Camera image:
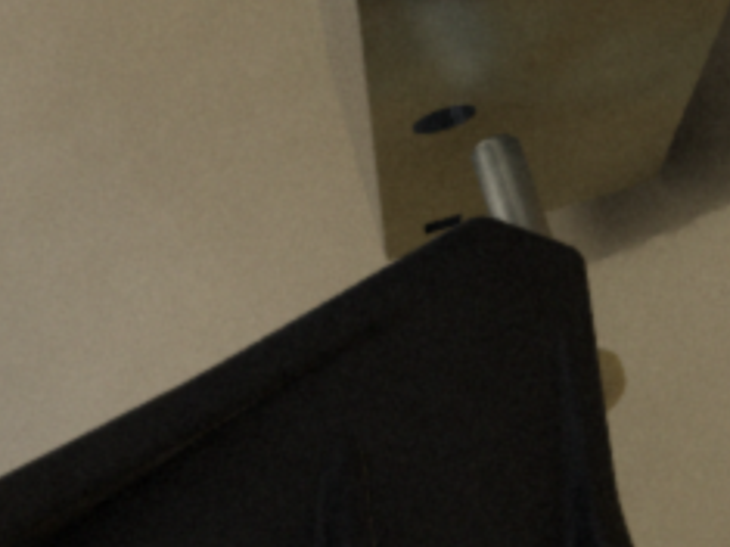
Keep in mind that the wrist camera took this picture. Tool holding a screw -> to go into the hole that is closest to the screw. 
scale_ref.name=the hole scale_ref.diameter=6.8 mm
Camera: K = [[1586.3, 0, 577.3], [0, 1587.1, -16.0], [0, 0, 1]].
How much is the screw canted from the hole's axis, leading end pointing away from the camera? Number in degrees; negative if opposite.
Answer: 10

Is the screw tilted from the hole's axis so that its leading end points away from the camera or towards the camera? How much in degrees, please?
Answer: 10° away
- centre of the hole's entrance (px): (444, 119)
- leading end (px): (493, 145)
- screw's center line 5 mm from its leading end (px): (508, 187)
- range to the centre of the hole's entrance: 16.4 cm
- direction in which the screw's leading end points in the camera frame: [-0.32, -0.79, 0.52]
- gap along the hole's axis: 4 mm
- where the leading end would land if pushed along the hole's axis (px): (480, 105)
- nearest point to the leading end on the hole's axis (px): (457, 159)
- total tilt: 10°
